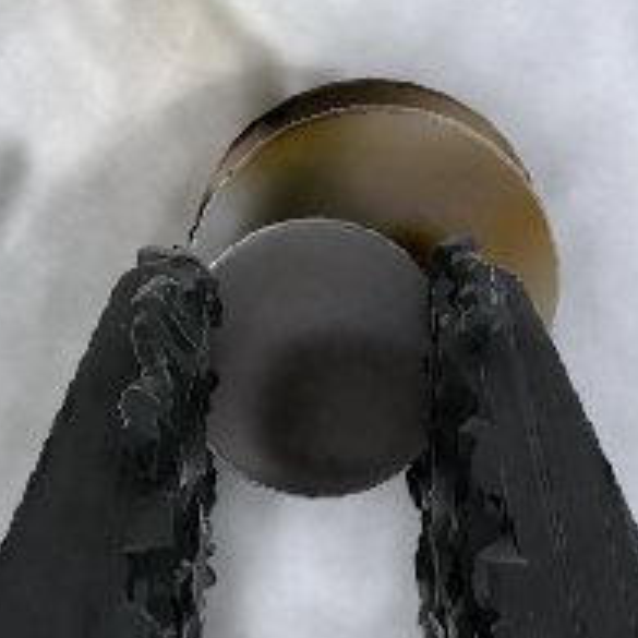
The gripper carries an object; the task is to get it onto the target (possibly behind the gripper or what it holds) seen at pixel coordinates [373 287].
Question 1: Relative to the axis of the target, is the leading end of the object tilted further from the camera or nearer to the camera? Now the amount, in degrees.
14.3° further
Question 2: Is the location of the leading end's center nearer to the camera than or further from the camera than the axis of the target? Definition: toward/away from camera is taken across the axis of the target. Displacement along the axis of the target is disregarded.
further
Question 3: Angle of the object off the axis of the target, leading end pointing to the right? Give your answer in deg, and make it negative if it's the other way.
-1.4
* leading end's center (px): [314, 352]
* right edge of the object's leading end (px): [450, 342]
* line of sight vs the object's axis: 8.1°
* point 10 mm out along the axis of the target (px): [380, 347]
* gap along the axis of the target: 4 mm
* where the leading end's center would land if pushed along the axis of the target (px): [313, 331]
